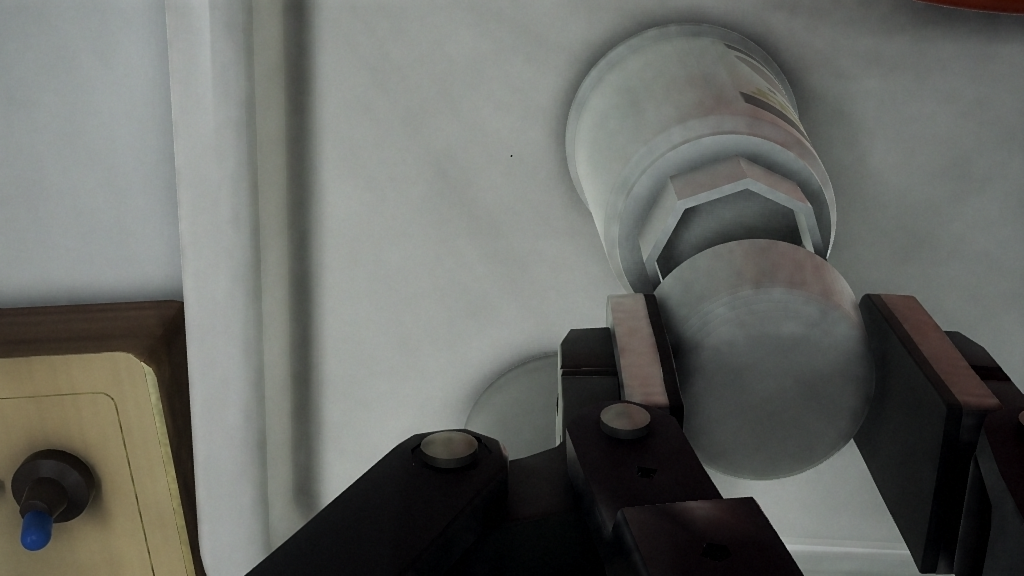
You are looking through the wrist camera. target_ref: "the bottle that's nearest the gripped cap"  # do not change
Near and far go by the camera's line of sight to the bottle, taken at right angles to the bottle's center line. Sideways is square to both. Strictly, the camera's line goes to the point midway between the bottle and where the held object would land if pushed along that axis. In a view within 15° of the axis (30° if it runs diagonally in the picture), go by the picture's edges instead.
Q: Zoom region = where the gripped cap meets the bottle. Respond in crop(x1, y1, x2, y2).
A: crop(460, 16, 1020, 576)
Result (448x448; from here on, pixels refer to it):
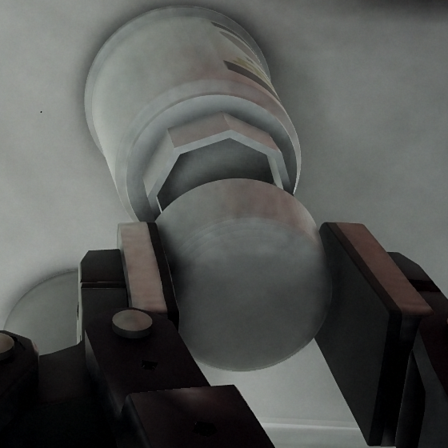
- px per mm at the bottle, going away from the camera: 5.1
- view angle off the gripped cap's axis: 27°

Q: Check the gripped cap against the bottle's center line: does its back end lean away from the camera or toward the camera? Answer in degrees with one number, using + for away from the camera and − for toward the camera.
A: 0
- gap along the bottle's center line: 4.5 mm
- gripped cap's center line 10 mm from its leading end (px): (241, 288)
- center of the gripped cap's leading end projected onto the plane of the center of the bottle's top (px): (226, 252)

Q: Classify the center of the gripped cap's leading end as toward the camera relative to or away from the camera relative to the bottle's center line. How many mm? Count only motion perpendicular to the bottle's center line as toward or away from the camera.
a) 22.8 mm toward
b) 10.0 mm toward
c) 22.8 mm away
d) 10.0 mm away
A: d

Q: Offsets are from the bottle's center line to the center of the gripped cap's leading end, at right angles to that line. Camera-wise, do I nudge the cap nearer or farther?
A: nearer
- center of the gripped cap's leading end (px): (231, 263)
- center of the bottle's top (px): (221, 200)
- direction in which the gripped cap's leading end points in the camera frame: [0.01, -0.38, 0.92]
